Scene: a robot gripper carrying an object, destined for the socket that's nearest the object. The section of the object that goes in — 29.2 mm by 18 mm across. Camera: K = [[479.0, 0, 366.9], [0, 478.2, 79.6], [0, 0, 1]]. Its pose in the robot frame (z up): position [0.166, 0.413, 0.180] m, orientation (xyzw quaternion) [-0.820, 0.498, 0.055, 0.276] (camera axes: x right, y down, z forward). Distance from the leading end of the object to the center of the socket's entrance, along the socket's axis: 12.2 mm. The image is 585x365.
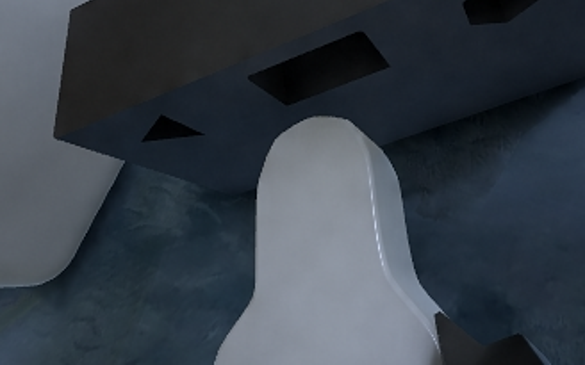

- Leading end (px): (326, 129)
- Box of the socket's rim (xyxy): [244, 29, 390, 106]
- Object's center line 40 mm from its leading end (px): (334, 303)
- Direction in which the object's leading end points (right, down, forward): [-0.09, -0.86, 0.51]
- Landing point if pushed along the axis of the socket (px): (319, 87)
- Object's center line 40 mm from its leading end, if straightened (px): (355, 300)

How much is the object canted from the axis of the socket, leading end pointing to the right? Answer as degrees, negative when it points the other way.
6

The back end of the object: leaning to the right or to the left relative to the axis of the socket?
Left

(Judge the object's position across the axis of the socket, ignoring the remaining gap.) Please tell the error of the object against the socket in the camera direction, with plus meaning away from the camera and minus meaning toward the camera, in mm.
+7.9 mm

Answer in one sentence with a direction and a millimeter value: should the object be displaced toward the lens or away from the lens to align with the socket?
It should be displaced 7.9 mm toward the lens.

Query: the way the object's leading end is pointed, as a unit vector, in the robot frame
[0.78, 0.63, -0.05]

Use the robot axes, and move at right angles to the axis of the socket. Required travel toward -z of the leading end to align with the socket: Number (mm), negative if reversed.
-6.9
